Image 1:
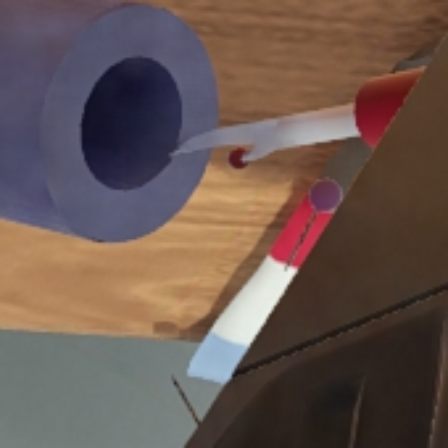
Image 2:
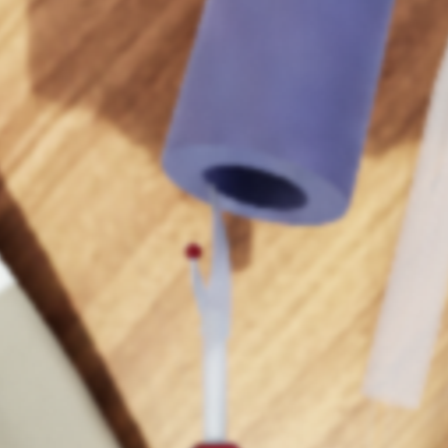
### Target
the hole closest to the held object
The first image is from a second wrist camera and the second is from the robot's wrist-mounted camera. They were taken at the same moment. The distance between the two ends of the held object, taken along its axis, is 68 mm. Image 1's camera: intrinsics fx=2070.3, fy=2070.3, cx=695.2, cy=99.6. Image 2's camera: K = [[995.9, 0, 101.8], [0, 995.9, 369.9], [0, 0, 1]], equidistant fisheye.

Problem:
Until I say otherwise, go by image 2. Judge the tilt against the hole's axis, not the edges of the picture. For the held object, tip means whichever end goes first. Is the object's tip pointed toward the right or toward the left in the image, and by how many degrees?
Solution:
Toward the left, 16°
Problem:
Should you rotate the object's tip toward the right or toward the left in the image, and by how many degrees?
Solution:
Toward the right, 16°
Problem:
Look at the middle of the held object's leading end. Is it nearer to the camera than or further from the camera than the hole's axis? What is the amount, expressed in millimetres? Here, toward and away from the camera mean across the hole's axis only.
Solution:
0 mm
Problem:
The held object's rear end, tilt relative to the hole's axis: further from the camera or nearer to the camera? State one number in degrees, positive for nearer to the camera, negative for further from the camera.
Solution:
-9
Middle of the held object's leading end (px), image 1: (167, 152)
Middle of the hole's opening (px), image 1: (133, 124)
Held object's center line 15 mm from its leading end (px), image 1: (274, 132)
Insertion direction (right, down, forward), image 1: [-0.85, -0.14, 0.50]
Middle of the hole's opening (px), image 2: (254, 188)
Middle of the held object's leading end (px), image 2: (213, 182)
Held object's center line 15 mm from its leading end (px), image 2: (216, 322)
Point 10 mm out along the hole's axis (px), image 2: (231, 274)
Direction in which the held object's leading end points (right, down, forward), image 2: [-0.01, -1.00, 0.01]
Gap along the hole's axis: 1 mm
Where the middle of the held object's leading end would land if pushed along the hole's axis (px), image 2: (215, 176)
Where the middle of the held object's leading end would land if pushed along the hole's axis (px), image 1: (161, 150)
